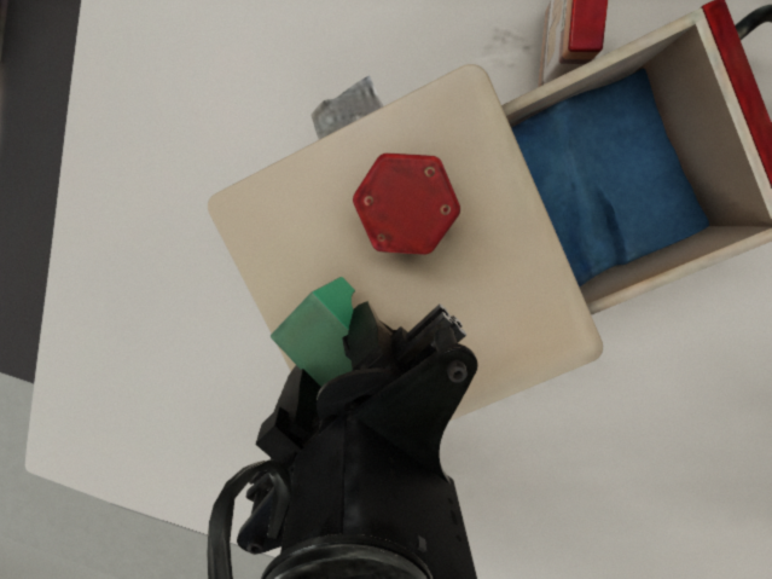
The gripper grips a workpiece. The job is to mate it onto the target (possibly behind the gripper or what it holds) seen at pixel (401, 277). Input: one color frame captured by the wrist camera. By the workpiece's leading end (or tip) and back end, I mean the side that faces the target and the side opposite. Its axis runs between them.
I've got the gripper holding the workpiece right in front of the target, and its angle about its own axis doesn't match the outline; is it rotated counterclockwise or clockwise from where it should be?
It's rotated 20° counterclockwise from where it should be.

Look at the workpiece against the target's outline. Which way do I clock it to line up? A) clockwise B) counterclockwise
A

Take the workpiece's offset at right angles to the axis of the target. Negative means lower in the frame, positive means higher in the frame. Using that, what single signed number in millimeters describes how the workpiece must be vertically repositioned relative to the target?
+27.9 mm

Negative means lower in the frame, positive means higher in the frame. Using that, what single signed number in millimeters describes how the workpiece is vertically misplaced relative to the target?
-27.9 mm

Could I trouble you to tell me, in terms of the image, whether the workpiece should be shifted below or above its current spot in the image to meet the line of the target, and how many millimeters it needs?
Above, 27.9 mm

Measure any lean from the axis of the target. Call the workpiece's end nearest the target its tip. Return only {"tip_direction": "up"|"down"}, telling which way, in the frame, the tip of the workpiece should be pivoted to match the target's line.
{"tip_direction": "down"}

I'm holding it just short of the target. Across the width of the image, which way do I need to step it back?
To the right.

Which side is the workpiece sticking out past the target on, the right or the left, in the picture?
left

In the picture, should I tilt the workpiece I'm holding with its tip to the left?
Yes

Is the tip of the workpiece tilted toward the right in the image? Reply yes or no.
yes

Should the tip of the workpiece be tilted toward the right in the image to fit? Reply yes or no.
no
